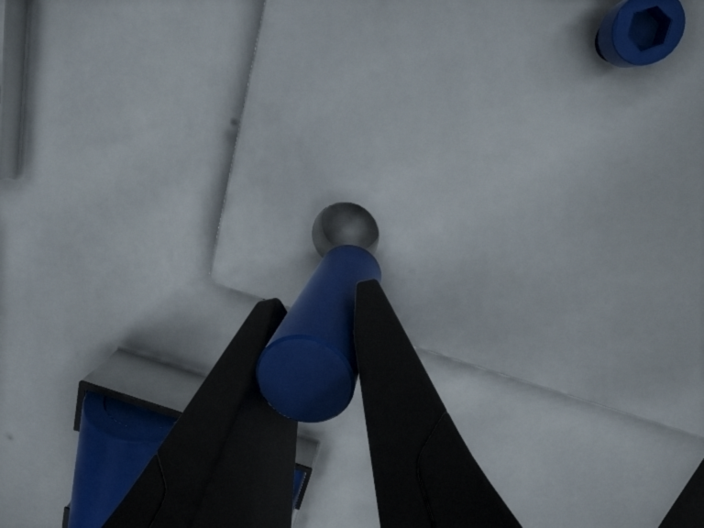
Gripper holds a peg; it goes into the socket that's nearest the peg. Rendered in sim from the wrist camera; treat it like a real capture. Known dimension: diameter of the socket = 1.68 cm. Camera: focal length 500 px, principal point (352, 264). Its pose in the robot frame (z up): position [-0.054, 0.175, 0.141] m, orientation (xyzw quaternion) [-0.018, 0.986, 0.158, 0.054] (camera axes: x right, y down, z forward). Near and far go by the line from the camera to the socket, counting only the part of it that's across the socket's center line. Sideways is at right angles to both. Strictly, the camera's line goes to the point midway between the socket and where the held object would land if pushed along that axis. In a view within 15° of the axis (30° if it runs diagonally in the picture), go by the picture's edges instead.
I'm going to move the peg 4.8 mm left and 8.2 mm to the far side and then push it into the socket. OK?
Not yet. That move goes the wrong way. Shift the peg 4.8 mm left and 8.2 mm to the near side. Then push it straight in.
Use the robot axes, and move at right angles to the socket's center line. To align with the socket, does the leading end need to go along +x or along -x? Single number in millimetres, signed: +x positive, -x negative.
1.7
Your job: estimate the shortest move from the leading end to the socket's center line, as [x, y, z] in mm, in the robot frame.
[1.7, -9.4, 0.0]
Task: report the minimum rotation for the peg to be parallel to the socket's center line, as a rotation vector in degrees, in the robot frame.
[1, -1, 0]
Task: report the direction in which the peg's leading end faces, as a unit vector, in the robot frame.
[-0.03, -0.01, -1.00]
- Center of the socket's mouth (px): (345, 235)
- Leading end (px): (349, 274)
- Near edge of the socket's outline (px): (357, 204)
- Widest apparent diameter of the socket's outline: 67 px
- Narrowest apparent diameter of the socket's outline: 64 px
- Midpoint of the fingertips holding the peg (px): (319, 307)
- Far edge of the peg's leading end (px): (338, 301)
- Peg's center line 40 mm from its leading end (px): (317, 352)
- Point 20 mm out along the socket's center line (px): (333, 259)
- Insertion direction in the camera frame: [0.11, -0.31, 0.94]
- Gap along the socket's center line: 2.8 mm
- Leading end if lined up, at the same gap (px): (343, 238)
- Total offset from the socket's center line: 9.5 mm
